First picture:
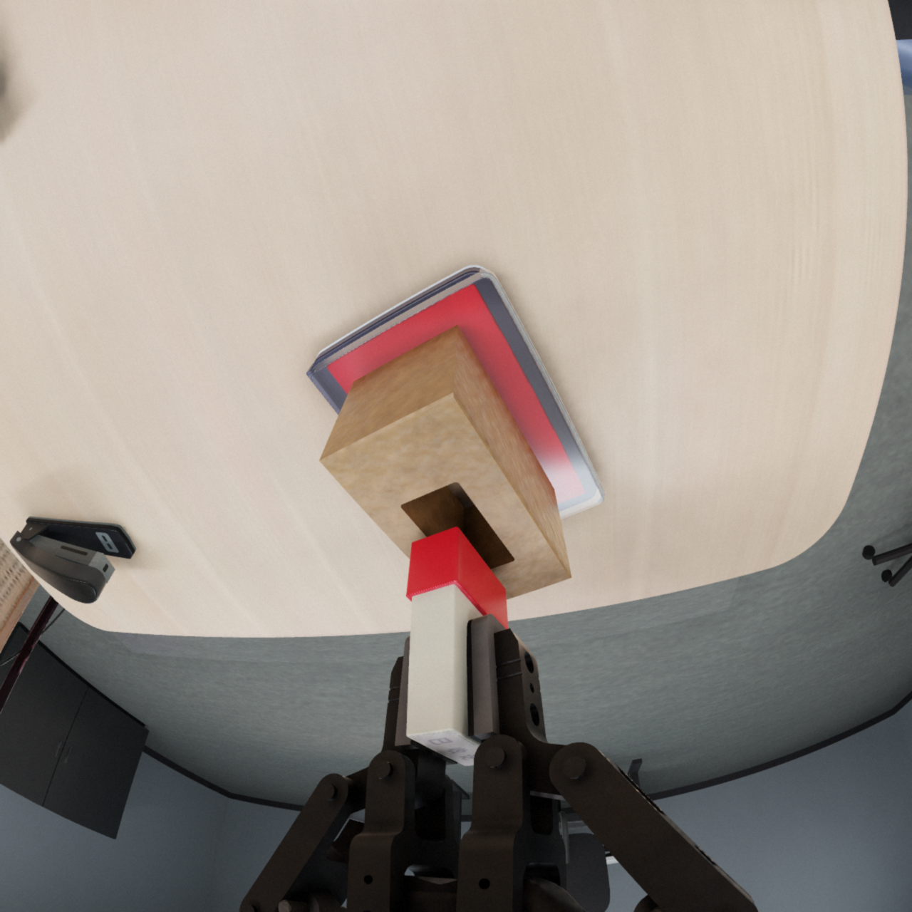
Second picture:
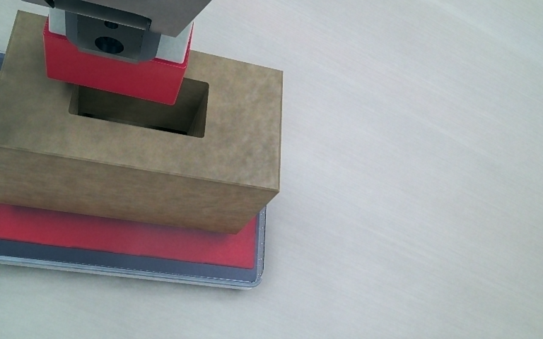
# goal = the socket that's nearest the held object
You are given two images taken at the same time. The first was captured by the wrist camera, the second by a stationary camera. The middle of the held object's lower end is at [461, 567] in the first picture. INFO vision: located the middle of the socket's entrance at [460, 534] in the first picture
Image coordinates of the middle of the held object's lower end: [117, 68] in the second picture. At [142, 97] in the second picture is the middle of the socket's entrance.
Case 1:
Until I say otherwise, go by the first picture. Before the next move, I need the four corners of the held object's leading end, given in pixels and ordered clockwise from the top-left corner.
[410, 542], [457, 525], [506, 589], [464, 602]

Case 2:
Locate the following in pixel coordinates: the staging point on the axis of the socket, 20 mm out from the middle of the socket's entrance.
[459, 581]

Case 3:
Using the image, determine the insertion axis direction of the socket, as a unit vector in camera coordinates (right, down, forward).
[0.02, -0.59, 0.80]

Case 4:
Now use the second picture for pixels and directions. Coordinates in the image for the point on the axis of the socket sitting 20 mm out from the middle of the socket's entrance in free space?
[151, 63]

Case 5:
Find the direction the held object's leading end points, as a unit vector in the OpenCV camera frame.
[-0.32, 0.37, 0.87]

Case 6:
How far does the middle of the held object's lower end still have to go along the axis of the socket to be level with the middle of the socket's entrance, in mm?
6 mm

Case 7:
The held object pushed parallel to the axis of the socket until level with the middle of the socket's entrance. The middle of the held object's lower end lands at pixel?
[115, 78]

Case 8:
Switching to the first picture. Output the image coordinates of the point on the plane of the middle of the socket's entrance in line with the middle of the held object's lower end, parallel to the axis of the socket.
[461, 555]

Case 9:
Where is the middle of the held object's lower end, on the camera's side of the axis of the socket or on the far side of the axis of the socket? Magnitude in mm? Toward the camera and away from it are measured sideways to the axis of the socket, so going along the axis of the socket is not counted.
far side, 10 mm

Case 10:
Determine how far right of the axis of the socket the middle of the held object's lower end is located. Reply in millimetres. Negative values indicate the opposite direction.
0

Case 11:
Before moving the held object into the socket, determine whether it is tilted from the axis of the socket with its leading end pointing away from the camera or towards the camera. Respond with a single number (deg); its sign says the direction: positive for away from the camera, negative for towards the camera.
0

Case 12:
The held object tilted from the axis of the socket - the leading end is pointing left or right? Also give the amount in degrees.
left, 1 deg

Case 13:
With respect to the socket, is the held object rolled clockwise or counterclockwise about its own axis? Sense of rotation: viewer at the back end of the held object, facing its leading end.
clockwise

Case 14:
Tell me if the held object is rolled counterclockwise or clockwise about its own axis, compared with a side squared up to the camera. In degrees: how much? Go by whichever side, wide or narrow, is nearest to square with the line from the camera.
counterclockwise, 28 deg
